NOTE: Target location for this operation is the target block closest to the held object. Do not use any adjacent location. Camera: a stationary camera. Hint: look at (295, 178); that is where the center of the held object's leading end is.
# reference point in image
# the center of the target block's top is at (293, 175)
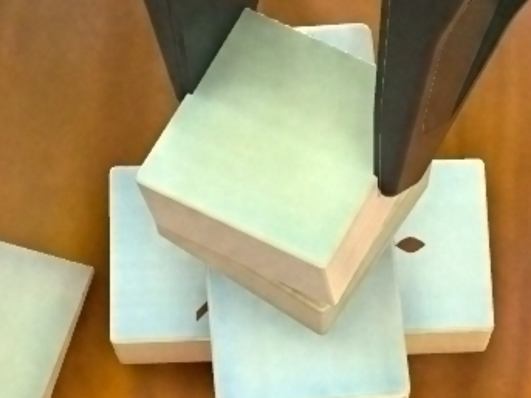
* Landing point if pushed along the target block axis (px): (295, 194)
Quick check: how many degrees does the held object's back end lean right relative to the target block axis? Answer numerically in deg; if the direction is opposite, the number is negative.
-6
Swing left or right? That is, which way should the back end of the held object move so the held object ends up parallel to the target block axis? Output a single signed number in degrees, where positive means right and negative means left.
6
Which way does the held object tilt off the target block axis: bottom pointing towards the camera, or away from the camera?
Towards
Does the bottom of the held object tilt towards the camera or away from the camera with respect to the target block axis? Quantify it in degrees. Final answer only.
Towards, 6°
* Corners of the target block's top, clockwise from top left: (262, 40), (438, 148), (326, 314), (144, 202)
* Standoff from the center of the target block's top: 6.9 mm
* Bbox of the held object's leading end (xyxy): [152, 55, 434, 308]
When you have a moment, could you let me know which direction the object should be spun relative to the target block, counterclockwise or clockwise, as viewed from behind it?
Clockwise
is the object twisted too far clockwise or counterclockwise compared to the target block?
counterclockwise
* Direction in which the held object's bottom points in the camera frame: [-0.01, 0.36, 0.93]
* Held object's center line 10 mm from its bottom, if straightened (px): (294, 154)
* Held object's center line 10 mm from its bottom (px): (286, 147)
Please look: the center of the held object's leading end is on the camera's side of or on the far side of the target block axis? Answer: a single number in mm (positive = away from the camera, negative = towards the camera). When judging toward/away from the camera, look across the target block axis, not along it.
-3.0
